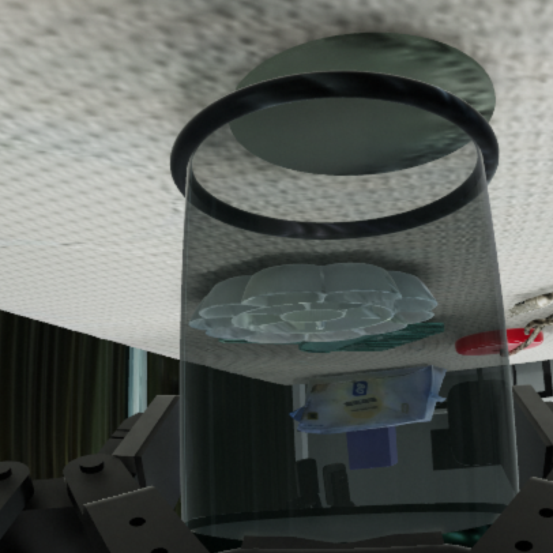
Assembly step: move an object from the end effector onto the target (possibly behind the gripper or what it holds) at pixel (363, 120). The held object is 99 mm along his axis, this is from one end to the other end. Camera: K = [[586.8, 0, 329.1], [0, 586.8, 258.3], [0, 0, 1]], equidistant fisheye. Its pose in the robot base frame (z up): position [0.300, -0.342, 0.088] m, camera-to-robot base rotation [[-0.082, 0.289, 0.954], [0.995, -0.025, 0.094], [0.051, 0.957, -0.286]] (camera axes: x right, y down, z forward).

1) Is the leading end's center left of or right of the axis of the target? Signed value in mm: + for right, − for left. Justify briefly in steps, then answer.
Leading end at [333, 163], target at [363, 120]
Gap along the axis ≈ 13.4 mm
Pushed straight on, it lands at [331, 122]
Its miss has a component of 32.0 px left
Scale that way ≈ 3.45 px/mm
Offset = 32.0 / 3.45 = 9.3 mm
Answer: -9.3
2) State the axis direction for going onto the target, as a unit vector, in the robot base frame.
[0.00, 0.00, -1.00]
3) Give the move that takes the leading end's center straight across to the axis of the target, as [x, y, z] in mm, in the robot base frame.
[-1.2, 9.2, 0.0]
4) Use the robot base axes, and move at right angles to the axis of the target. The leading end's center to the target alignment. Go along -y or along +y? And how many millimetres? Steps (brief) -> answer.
Move right ≈ 9.3 mm, along [-0.15, 0.99, 0.00]
Move farther from the camera ≈ 0.1 mm, along [0.99, 0.15, 0.00]
y: 9.3 × 0.99 + 0.1 × 0.15 = 9.2 mm
Answer: +y, 9.2 mm
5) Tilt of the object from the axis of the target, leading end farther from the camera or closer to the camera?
Farther
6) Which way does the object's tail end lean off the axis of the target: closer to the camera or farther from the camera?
Closer
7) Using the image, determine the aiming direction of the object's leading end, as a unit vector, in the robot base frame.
[0.05, 0.02, -1.00]
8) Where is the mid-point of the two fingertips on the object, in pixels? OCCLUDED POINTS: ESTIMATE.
[344, 421]
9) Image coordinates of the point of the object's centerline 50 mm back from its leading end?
[341, 339]
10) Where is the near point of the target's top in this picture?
[360, 37]
